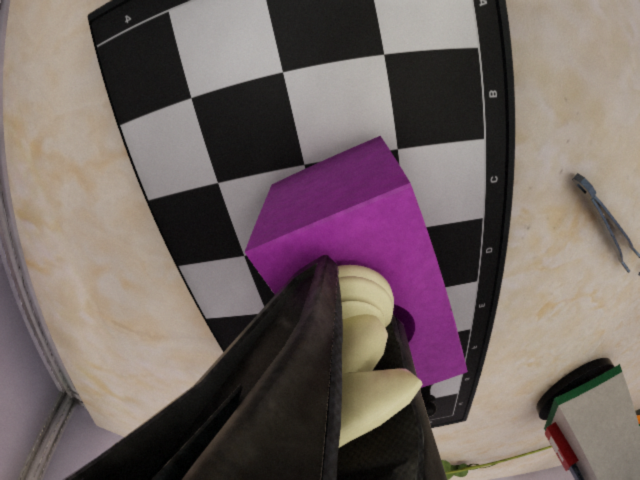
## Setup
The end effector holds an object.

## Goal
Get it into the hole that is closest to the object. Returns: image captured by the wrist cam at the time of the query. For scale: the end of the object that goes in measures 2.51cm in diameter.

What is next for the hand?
Shift the object 6.9 mm right and 17.2 mm away from the camera. Then guide it straight in.
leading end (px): (347, 301)
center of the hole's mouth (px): (374, 333)
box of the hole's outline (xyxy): [332, 302, 415, 358]
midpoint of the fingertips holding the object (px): (326, 316)
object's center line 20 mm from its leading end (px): (352, 356)
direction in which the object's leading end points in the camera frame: [0.00, -0.49, 0.87]
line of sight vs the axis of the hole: 48°
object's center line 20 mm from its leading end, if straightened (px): (350, 358)
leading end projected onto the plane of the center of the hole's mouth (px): (346, 295)
